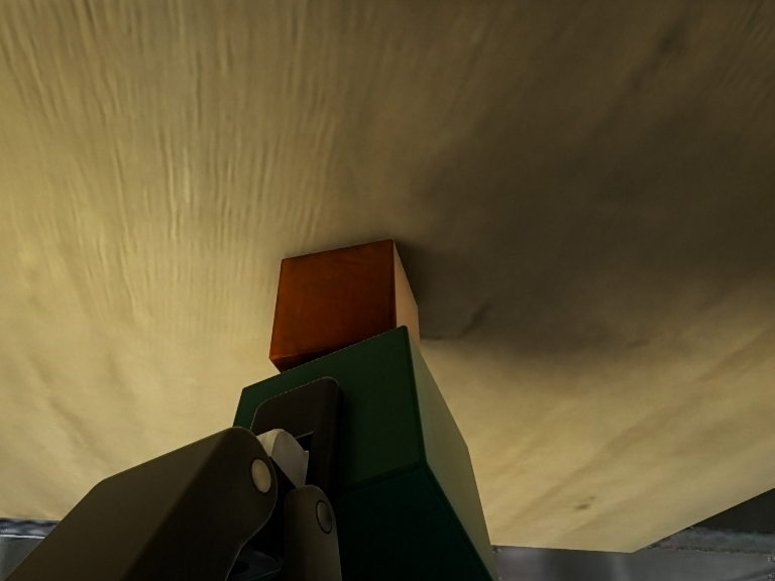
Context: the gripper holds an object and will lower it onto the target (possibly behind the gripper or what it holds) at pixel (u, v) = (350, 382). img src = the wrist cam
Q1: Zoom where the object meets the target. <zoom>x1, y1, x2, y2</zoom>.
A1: <zoom>180, 151, 610, 581</zoom>
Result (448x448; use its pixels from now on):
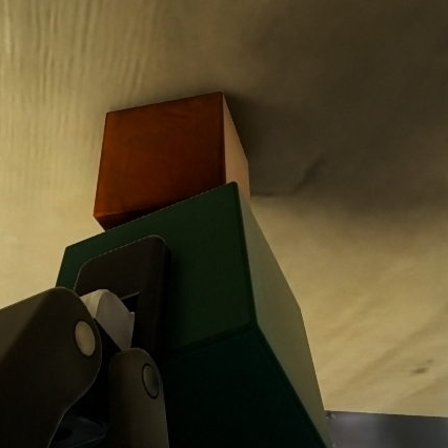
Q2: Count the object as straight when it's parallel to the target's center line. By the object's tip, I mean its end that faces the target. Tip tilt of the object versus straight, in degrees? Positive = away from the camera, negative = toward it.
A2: +22.7°
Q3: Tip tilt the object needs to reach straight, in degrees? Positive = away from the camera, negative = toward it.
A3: -22.7°
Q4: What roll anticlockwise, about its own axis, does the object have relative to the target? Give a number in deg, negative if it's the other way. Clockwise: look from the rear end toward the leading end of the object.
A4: 8.8
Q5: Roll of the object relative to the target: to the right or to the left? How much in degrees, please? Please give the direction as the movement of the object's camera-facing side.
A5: left, 8.8°
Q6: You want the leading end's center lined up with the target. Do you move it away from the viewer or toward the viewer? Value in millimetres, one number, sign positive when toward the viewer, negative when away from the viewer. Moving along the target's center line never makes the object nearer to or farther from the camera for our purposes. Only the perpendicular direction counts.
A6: -2
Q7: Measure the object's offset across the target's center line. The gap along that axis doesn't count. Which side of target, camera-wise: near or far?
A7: Near.
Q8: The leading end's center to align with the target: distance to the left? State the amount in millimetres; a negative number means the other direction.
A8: 3
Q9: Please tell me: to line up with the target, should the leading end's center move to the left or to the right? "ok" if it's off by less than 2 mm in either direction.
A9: left
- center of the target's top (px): (178, 240)
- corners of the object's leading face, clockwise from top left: (63, 245), (235, 178), (301, 308), (148, 361)
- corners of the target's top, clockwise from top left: (90, 216), (226, 195), (255, 261), (139, 276)
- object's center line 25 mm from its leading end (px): (187, 347)
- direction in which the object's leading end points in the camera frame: [-0.04, -0.48, 0.87]
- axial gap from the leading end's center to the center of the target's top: 13 mm
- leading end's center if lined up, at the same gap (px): (176, 281)
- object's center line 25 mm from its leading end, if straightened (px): (186, 368)
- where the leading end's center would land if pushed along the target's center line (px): (188, 236)
